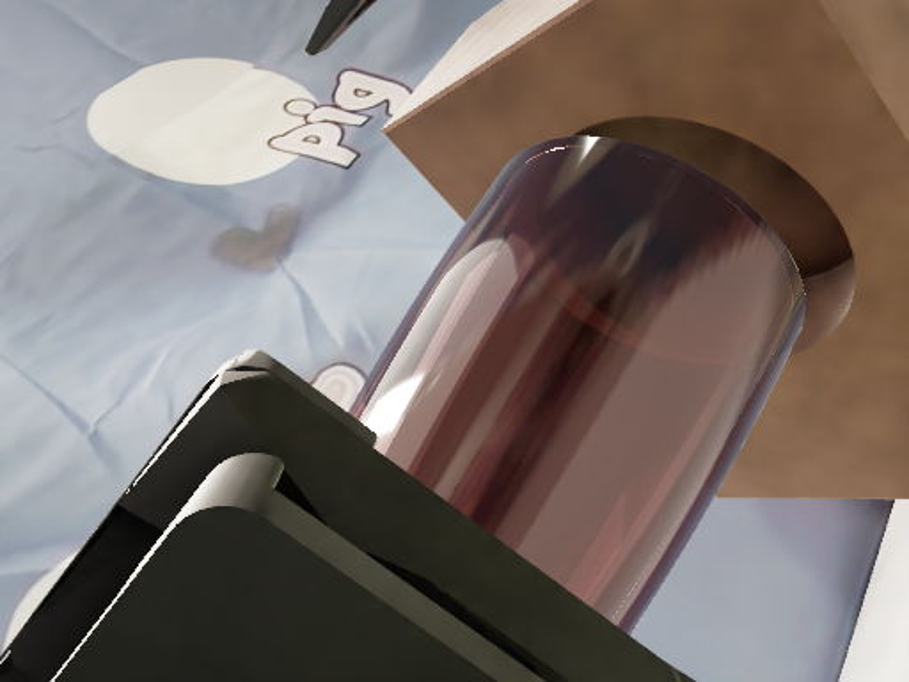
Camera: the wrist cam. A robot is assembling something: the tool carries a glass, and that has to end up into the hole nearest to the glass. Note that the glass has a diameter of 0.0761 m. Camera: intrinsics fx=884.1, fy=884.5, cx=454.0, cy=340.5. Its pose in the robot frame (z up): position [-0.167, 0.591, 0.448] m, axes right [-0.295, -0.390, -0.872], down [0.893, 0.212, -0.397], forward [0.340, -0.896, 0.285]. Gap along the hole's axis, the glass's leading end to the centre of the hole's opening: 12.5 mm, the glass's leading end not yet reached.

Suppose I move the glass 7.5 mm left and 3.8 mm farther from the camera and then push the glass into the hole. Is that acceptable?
No. That move goes the wrong way. Tilt the glass's tail end 4.0° closer to the camera, pivoting on its leading end. Move the glass 7.5 mm right and 3.8 mm farther from the camera. Then slide it straight in.
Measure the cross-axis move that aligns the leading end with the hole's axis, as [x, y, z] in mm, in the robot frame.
[3.8, -3.1, -6.8]
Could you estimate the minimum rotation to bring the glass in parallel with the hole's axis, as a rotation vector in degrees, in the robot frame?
[-1, 1, 4]
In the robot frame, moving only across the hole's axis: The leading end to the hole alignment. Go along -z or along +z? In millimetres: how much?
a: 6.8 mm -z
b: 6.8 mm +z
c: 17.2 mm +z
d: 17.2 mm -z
a
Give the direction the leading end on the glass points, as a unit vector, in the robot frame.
[-0.69, -0.73, -0.03]
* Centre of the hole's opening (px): (681, 252)
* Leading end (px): (638, 264)
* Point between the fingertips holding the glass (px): (445, 547)
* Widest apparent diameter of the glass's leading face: 338 px
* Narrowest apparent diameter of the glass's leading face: 195 px
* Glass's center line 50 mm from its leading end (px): (535, 438)
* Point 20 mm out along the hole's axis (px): (649, 311)
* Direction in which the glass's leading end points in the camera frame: [0.51, -0.75, 0.41]
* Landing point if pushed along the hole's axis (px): (658, 228)
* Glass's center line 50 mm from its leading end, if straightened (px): (542, 434)
